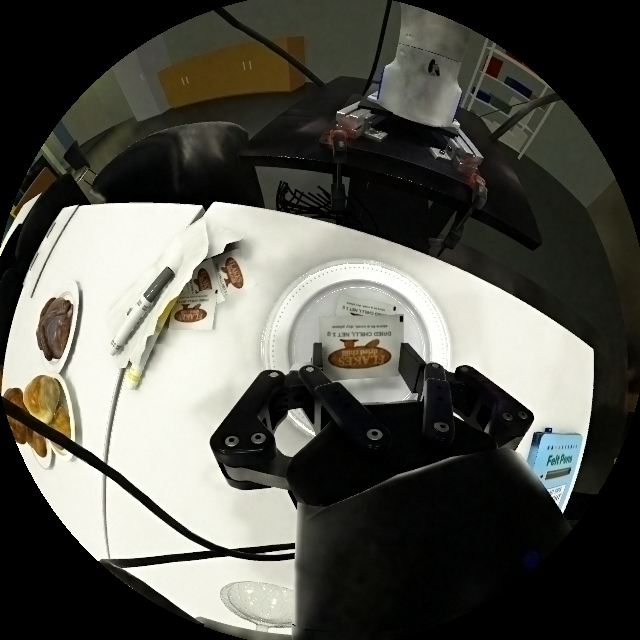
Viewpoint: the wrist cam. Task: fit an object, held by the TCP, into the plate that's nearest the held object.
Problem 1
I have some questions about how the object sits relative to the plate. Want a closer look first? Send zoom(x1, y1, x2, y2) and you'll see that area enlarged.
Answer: zoom(160, 190, 540, 570)
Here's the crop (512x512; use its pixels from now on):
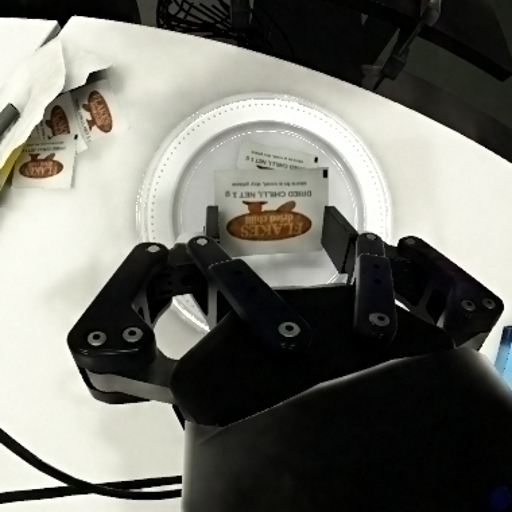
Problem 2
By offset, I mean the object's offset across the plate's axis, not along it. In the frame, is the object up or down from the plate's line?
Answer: It's down from the line in the frame.
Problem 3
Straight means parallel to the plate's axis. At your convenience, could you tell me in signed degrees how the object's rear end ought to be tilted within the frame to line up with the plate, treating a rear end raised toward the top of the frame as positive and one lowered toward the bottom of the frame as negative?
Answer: +20°
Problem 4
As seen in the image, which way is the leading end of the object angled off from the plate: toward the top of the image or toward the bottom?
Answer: top
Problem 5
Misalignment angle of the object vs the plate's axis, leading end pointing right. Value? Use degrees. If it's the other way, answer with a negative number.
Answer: 0
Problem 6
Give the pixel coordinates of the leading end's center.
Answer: [272, 212]
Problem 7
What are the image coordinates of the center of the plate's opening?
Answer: [275, 211]
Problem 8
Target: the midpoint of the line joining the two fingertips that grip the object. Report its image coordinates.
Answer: [269, 218]
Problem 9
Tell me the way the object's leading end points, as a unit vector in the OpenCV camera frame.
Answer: [-0.01, -0.05, 1.00]
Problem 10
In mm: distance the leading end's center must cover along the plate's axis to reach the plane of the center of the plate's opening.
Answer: Hard to tell from this far: probably 22 to 44 mm. A closer look would settle it.
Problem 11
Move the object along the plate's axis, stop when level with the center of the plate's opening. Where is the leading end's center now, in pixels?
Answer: [261, 223]
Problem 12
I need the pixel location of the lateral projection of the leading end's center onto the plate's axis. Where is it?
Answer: [289, 198]
